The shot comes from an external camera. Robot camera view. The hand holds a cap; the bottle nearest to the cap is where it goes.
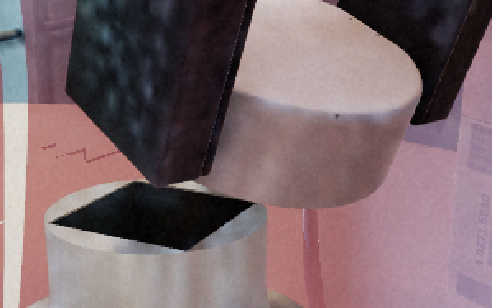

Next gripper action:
Swing the cap's back end 13.3° to the left and 16.0° further from the camera, pivoting on its lower end. Move the cap 13.4 mm to the left and 2.9 mm nearer to the camera. Then guide it straight on.
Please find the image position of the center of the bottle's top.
(157,211)
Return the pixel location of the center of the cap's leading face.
(254,122)
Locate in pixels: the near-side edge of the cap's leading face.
(253,202)
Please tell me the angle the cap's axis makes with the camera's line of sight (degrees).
62.3
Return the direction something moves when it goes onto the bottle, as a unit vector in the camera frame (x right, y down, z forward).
[-0.01, 0.95, 0.31]
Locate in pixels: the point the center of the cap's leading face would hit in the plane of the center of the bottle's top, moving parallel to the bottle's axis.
(253,203)
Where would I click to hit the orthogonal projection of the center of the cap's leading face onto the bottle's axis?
(155,127)
